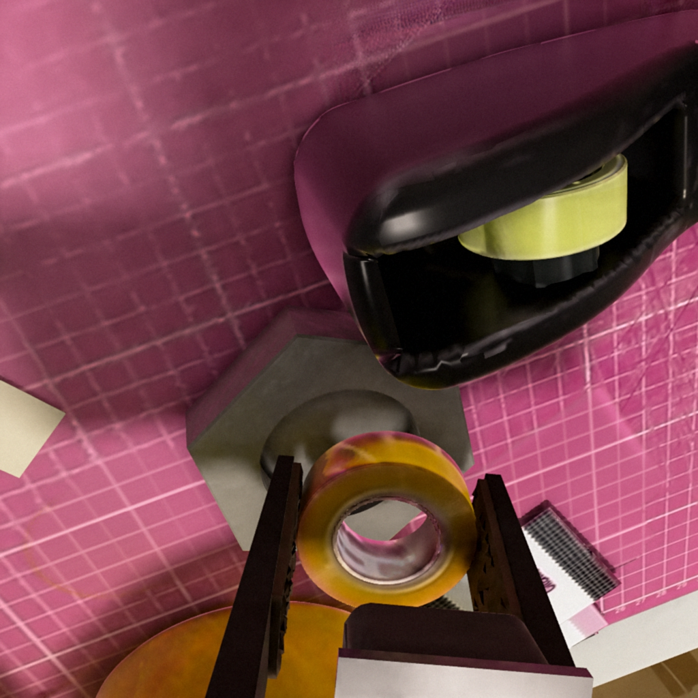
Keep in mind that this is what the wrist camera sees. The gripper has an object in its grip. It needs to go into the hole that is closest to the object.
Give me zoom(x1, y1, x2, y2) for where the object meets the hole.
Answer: zoom(130, 330, 480, 680)
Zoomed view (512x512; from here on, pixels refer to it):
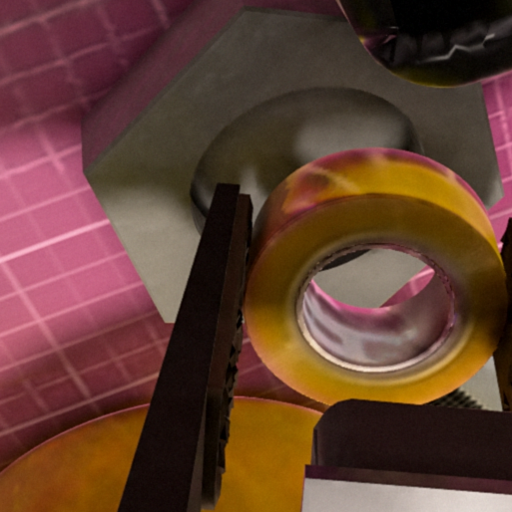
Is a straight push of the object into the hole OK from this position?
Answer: No. Tilt the object's rear end 11 deg to the right and 12 deg further from the camera, pivoting on its leading end. Move the object 7 mm to the left and 4 mm nearer to the camera. Then guide it straight in.
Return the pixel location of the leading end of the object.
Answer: (372, 253)
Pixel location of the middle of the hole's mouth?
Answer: (310, 186)
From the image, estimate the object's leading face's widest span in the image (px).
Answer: 245 px
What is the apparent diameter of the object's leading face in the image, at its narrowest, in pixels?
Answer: 202 px
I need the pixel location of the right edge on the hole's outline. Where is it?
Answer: (422, 144)
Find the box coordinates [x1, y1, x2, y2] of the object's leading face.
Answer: [250, 147, 494, 349]
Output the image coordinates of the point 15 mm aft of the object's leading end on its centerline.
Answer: (375, 306)
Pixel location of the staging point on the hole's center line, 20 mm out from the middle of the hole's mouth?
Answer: (335, 258)
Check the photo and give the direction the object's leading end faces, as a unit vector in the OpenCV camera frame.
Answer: [0.01, -0.38, 0.92]
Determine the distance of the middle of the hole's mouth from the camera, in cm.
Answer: 19.0 cm
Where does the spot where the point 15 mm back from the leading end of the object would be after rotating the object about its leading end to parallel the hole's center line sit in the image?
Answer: (396, 314)
